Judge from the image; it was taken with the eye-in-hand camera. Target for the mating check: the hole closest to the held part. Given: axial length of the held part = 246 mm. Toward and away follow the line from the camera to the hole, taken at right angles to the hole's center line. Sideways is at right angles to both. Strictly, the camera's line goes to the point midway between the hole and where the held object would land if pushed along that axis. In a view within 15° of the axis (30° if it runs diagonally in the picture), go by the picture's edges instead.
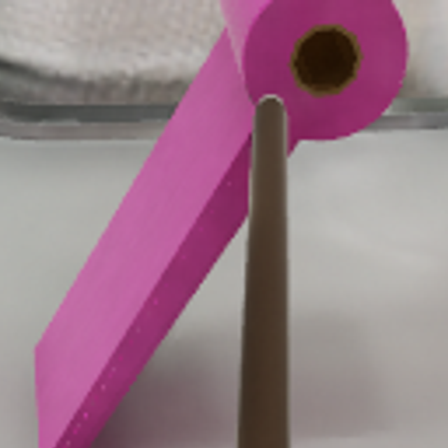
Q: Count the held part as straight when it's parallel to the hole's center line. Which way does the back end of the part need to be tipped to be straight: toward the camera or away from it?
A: The back end needs to be tipped toward the camera.

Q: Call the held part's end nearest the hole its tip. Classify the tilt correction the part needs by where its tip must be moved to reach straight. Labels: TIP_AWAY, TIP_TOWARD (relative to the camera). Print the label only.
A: TIP_AWAY

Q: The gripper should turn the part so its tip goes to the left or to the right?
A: So the tip goes to the left.

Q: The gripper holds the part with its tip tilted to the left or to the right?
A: The tip is tilted to the right.

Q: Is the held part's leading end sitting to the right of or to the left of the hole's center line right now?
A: left

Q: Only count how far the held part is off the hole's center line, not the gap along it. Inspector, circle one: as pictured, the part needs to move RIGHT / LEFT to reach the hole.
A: Right

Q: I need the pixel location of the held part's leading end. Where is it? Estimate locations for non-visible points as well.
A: (270, 106)

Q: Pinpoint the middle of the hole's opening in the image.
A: (325, 60)

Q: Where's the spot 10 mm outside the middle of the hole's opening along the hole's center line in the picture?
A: (337, 89)

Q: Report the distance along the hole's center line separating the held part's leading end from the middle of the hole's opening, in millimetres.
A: 10.4

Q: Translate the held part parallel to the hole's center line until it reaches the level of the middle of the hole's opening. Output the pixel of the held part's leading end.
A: (260, 76)
